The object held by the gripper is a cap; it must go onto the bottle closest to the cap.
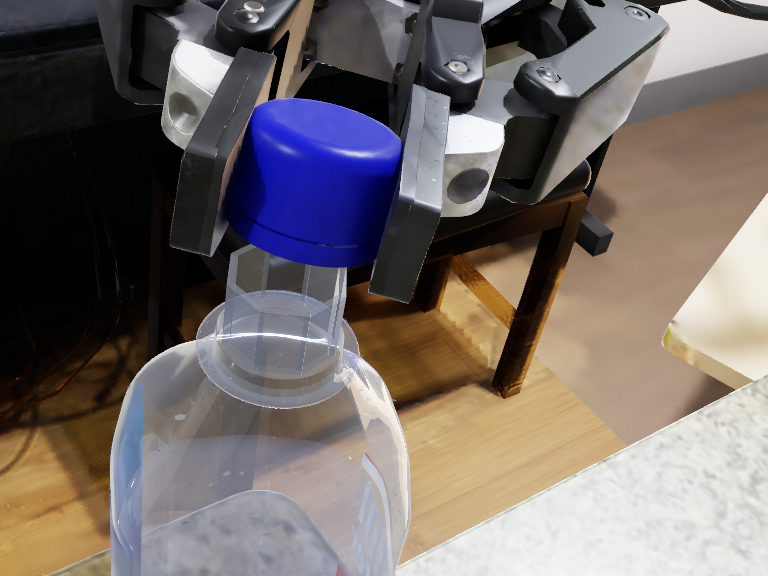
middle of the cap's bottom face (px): (304, 229)
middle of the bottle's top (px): (288, 274)
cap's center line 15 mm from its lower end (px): (324, 153)
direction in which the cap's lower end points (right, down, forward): [-0.26, 0.86, 0.43]
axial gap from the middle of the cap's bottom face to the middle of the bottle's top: 12 mm
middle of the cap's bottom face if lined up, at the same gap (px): (294, 225)
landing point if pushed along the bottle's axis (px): (297, 277)
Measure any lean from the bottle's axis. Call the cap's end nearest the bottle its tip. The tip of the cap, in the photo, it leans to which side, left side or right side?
left
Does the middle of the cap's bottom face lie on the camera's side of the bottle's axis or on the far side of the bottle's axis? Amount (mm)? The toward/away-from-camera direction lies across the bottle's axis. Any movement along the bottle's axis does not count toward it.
1 mm to the camera's side
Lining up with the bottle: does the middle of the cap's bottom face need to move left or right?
left
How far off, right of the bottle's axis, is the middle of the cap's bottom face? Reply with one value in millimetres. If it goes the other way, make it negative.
2
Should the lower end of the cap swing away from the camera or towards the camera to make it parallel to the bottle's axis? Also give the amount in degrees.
14° away
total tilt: 15°
